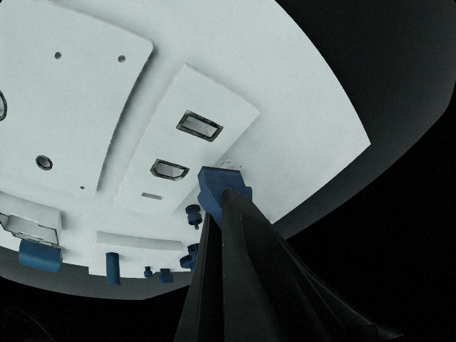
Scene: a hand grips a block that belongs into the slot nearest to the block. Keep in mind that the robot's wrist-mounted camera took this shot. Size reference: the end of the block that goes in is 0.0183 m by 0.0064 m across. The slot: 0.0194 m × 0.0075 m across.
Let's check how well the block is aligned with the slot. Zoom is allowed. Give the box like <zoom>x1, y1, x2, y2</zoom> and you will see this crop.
<zoom>160, 80, 290, 210</zoom>
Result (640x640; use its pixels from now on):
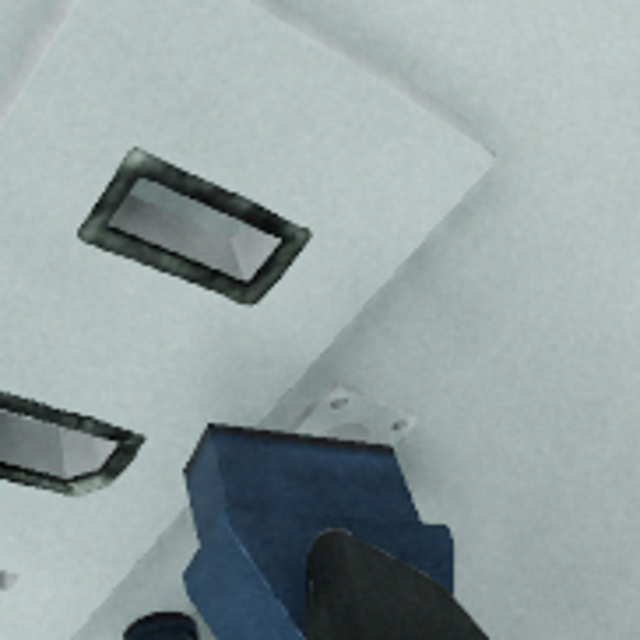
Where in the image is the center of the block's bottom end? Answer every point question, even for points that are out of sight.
(290, 458)
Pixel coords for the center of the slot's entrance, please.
(198, 235)
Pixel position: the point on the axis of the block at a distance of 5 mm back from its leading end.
(303, 502)
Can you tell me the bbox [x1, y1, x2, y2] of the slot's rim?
[103, 175, 288, 289]
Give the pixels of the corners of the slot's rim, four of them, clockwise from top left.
(140, 175), (288, 242), (249, 289), (103, 229)
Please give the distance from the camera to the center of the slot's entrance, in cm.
10.5 cm
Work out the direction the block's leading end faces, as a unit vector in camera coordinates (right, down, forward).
[-0.26, -0.76, 0.60]
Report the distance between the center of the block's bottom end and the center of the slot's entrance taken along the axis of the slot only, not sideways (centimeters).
3.1
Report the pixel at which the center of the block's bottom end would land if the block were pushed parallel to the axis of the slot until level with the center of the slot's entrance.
(224, 252)
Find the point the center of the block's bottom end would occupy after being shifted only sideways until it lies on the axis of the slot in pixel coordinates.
(258, 442)
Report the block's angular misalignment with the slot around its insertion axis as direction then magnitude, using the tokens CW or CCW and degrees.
CCW 12.1
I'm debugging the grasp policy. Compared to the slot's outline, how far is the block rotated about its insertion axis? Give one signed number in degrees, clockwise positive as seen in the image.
-12.1°
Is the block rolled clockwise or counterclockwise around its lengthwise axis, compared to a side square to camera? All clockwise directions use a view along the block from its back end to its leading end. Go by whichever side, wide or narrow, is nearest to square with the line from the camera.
clockwise
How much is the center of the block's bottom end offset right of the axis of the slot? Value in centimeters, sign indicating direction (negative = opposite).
+0.2
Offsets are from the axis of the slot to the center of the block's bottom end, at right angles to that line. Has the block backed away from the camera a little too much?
Yes
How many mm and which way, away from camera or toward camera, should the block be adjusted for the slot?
3 mm toward the camera.
